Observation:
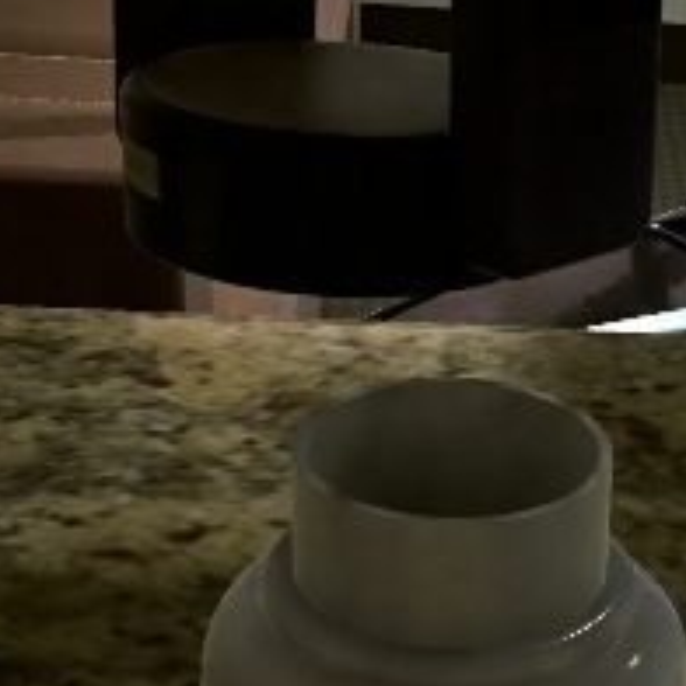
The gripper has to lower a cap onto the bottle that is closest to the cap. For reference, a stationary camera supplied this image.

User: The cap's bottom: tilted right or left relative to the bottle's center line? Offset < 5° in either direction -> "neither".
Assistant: neither
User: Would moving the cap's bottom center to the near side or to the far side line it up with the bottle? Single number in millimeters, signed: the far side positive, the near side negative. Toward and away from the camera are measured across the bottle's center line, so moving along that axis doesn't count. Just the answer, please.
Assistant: -7.1
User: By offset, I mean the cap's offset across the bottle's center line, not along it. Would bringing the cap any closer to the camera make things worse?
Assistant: No
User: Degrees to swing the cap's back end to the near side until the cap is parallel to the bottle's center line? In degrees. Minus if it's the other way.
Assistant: +5
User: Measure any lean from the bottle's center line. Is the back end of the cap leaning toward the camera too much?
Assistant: No
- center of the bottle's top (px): (453, 446)
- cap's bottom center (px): (343, 233)
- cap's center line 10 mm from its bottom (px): (343, 130)
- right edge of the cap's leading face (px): (551, 242)
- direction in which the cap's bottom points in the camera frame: [-0.10, 0.89, 0.44]
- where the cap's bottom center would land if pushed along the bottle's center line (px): (345, 411)
